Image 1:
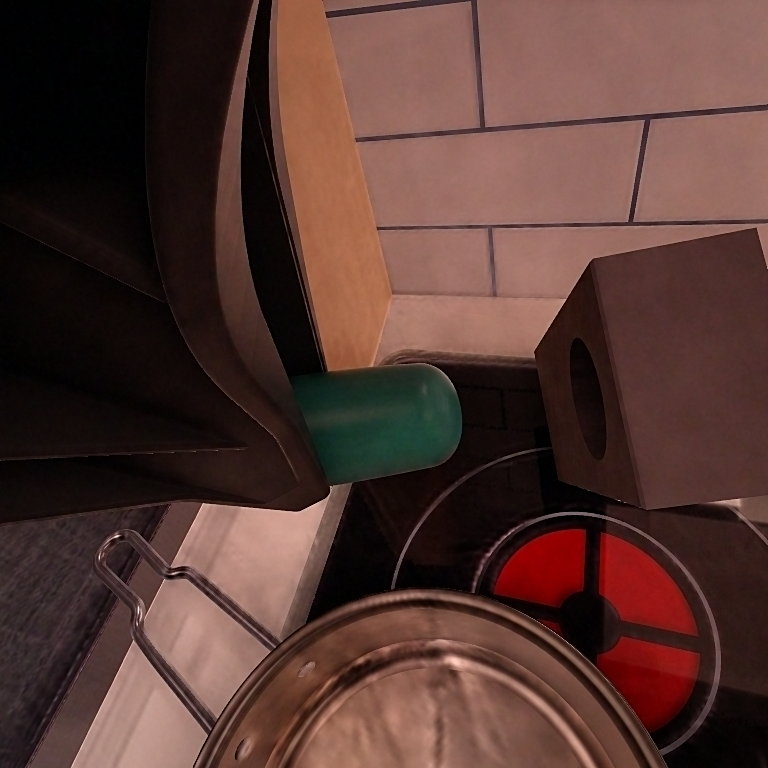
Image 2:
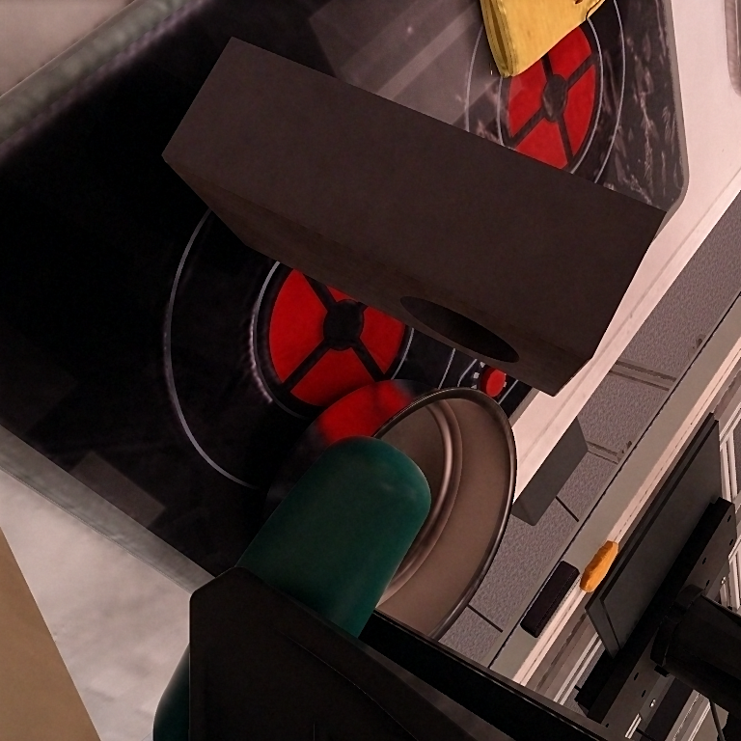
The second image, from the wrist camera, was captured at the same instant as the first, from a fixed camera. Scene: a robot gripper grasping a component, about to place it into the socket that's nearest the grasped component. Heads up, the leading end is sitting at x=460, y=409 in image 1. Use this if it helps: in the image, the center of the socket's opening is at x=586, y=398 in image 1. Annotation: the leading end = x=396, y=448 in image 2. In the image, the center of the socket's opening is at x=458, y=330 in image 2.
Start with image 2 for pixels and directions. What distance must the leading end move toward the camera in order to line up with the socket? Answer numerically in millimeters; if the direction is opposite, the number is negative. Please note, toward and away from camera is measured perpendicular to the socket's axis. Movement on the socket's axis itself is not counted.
-2
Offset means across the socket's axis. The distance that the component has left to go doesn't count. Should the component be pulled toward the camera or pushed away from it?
pushed
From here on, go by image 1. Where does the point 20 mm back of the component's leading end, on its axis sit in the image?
x=371, y=422
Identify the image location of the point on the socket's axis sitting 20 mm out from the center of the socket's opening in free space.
x=489, y=413
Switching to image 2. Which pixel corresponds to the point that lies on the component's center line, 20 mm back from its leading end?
x=340, y=540
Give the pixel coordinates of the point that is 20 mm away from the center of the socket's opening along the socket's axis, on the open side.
x=410, y=421
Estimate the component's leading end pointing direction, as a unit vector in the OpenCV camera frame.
[0.52, -0.85, 0.08]
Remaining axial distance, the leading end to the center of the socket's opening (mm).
26 mm
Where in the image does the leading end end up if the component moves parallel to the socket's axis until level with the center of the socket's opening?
x=459, y=328
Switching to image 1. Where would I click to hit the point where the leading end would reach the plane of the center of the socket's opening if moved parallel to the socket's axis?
x=584, y=389
